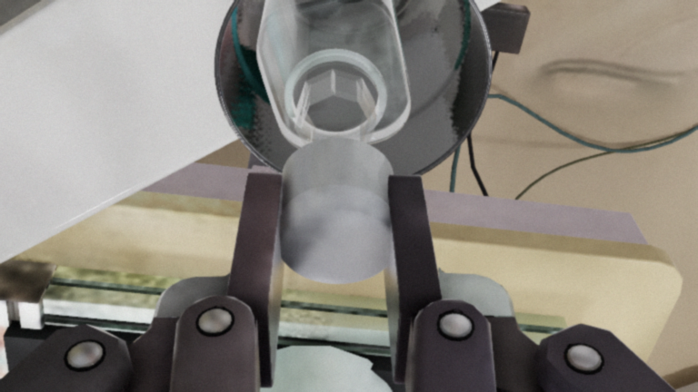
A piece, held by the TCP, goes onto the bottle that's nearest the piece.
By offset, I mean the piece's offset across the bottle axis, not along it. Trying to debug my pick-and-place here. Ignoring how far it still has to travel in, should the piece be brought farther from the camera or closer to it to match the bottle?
Closer
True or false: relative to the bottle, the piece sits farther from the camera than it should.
True
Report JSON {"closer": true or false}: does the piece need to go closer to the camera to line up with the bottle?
{"closer": true}
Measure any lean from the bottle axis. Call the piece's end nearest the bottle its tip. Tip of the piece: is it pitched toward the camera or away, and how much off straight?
Toward, 12°
